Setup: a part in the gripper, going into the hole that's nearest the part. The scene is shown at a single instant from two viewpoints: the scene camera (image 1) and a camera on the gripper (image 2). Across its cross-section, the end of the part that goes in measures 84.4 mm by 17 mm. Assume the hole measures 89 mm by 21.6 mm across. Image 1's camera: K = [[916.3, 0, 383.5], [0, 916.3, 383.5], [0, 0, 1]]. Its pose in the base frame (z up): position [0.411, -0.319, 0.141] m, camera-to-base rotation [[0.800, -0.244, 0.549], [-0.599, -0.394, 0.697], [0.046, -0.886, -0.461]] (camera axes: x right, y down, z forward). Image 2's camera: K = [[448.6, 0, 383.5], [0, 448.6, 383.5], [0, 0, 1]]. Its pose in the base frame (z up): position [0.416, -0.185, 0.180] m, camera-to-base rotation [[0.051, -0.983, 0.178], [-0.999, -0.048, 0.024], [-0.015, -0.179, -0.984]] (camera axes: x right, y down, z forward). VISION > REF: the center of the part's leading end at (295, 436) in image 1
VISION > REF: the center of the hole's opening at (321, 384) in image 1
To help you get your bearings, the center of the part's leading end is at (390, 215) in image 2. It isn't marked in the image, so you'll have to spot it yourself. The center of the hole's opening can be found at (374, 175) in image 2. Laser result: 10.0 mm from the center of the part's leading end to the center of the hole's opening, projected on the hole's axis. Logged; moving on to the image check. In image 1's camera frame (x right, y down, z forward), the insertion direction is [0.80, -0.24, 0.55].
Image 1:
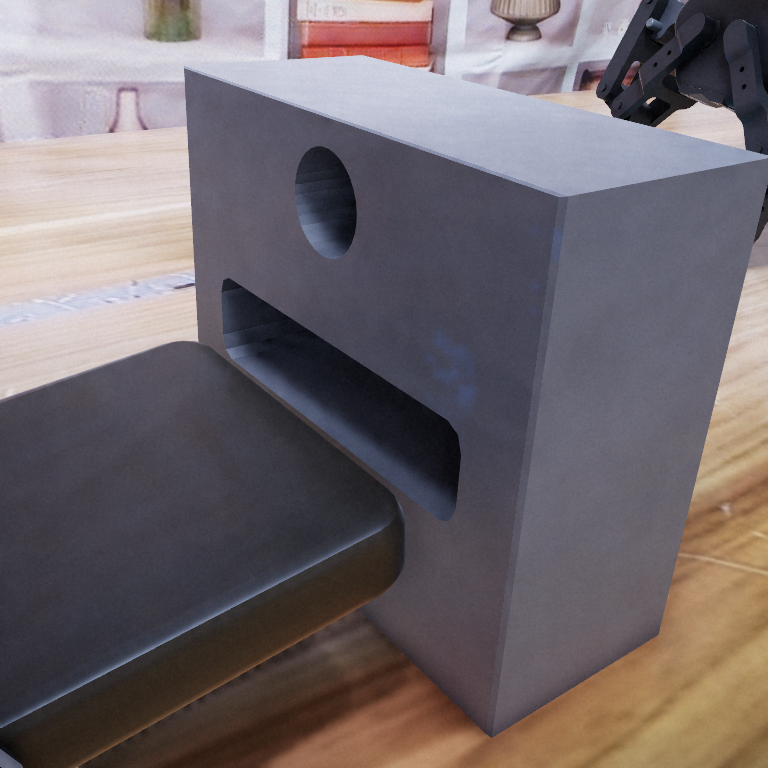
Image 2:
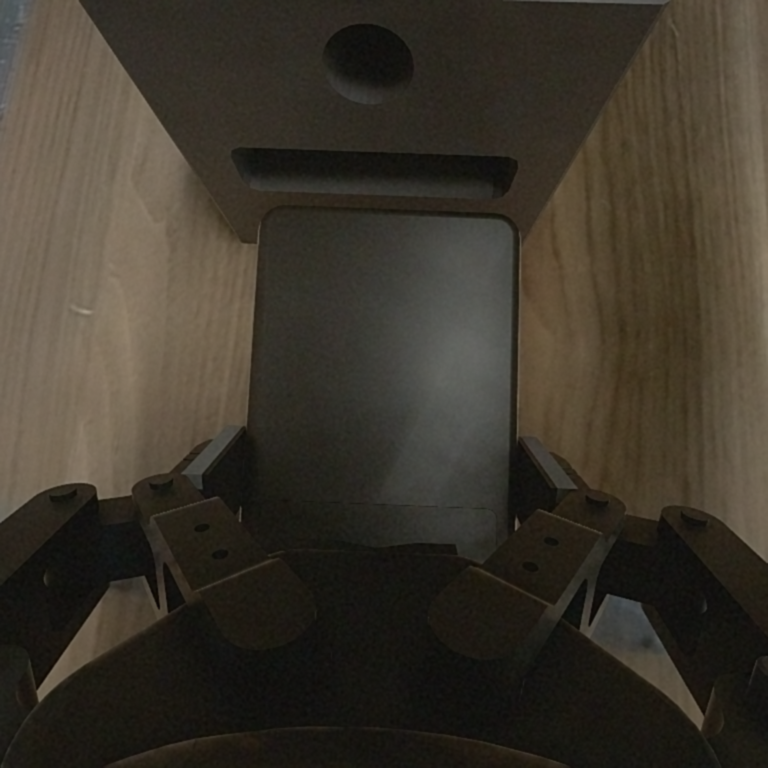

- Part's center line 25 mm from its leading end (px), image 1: (186, 483)
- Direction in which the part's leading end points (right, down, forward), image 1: [0.80, -0.33, 0.51]
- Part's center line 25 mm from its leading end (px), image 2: (387, 289)
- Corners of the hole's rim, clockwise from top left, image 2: (225, 146), (523, 157), (504, 199), (247, 190)
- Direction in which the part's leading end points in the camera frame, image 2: [0.04, -1.00, 0.08]
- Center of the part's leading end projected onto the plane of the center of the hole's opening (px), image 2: (392, 188)
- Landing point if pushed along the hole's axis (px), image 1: (336, 423)
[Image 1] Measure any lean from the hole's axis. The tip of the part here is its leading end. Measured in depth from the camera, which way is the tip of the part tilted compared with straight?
Toward the camera
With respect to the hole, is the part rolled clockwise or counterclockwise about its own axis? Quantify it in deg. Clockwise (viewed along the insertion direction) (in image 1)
1.2° clockwise
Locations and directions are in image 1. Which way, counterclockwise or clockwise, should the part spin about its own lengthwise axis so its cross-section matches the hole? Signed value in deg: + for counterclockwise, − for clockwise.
1.2
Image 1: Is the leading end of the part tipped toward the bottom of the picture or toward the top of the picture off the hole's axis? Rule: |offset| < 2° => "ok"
Up
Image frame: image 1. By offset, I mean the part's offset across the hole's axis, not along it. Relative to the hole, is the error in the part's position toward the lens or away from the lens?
Toward the lens
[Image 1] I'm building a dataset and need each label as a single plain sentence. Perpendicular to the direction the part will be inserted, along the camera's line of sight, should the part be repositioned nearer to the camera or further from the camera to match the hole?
It should be repositioned further from the camera.
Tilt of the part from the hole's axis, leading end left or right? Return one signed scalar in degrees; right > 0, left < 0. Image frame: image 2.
-0.8
